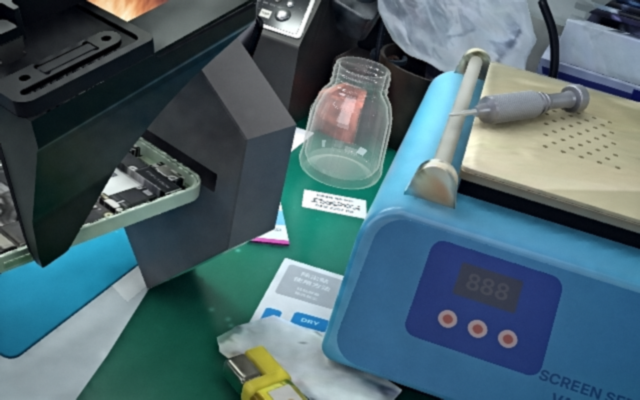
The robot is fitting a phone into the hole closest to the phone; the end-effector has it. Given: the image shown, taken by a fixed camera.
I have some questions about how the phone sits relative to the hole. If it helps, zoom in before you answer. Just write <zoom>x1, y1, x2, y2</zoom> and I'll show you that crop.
<zoom>0, 0, 340, 340</zoom>
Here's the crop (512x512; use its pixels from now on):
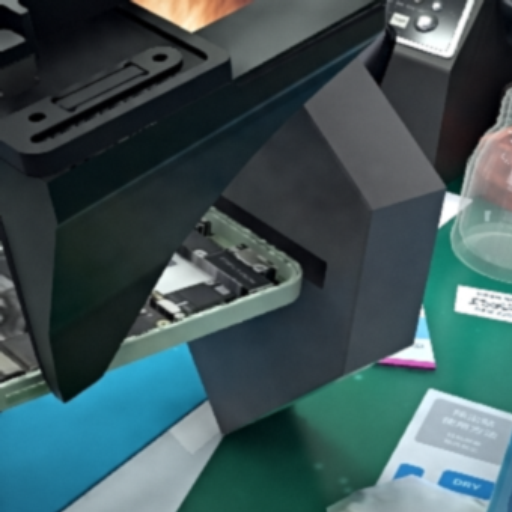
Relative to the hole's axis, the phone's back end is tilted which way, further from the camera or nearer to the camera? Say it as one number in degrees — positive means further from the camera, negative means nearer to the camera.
-1.2
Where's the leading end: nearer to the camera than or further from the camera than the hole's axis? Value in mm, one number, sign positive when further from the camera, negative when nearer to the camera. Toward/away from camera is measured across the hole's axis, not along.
1.2
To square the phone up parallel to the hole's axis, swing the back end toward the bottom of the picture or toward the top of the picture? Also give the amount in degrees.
Up, 0.2 degrees
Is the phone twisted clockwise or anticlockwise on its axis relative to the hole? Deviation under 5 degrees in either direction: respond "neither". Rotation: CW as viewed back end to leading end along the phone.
neither
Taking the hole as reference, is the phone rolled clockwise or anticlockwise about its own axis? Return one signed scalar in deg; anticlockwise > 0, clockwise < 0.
-1.0
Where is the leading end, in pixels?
(240,234)
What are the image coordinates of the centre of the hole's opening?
(246,225)
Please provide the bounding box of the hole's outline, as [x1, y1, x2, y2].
[173, 165, 327, 290]
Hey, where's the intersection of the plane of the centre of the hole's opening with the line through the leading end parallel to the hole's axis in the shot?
(245,232)
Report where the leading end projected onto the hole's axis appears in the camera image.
(240,226)
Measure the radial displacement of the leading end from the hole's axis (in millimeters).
2.5 mm
